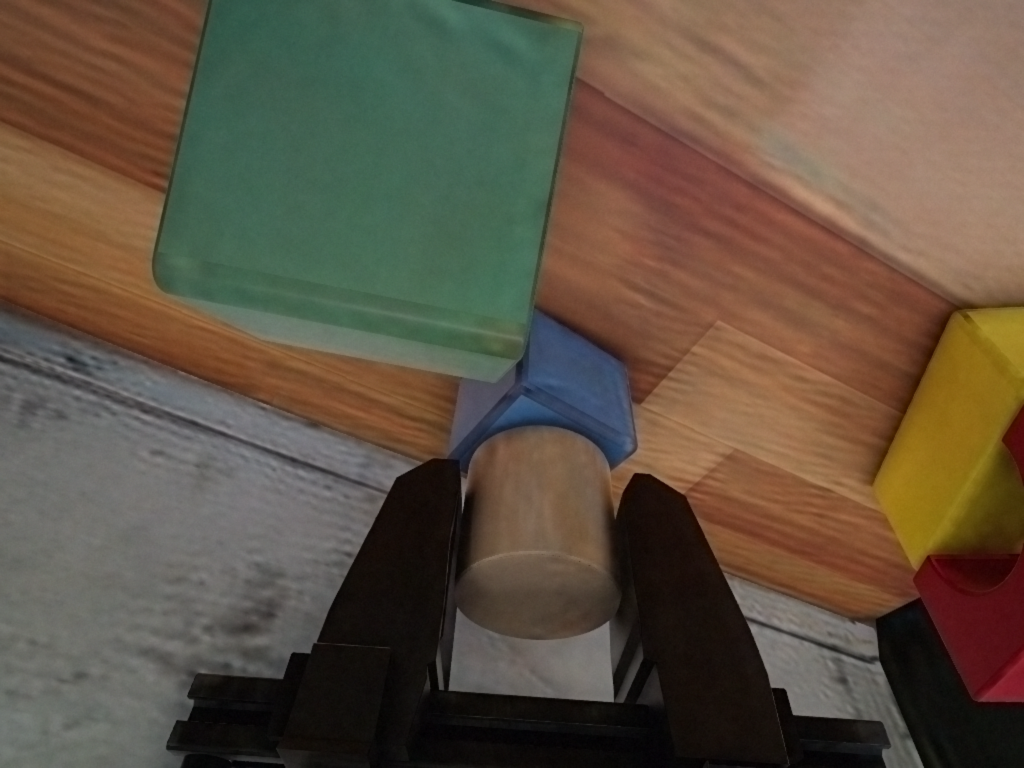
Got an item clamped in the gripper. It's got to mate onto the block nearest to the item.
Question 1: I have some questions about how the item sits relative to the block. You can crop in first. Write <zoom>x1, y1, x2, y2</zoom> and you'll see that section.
<zoom>340, 360, 680, 700</zoom>
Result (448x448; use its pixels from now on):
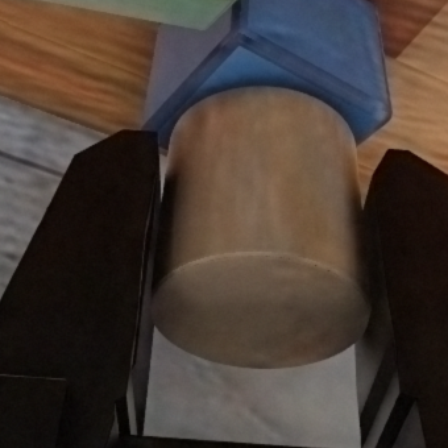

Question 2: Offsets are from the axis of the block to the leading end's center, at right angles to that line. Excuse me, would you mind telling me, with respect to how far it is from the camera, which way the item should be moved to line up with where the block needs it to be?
Nearer the camera

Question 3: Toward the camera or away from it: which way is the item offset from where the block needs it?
Away
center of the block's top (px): x=263, y=130
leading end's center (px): x=262, y=149
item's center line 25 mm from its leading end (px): x=259, y=292
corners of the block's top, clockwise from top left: x=234, y=32, x=397, y=118, x=286, y=209, x=136, y=141
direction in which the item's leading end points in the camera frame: [0.05, -0.66, 0.75]
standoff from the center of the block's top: 2 mm
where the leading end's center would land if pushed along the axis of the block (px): x=262, y=140
